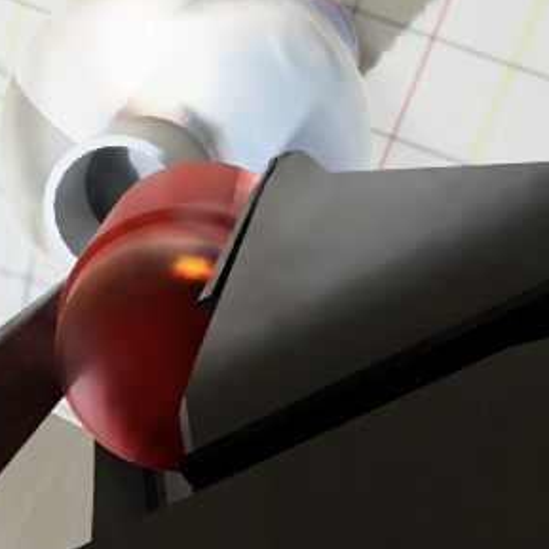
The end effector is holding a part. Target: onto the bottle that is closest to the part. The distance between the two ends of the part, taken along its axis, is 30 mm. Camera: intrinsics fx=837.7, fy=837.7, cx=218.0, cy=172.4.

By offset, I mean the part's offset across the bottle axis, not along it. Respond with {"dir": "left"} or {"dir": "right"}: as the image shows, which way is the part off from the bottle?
{"dir": "right"}

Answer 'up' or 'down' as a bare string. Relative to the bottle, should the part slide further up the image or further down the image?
up

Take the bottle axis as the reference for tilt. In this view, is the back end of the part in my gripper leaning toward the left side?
No

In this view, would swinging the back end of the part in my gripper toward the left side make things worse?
No

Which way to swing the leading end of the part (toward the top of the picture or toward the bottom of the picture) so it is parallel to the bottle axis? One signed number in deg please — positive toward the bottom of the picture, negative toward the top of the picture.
+1.3

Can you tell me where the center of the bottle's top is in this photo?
(119, 212)

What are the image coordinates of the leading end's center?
(207, 260)

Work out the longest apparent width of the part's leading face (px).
212 px

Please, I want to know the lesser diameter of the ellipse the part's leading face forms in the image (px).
196 px

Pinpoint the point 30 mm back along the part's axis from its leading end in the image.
(177, 369)

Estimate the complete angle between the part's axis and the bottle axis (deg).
5.0°
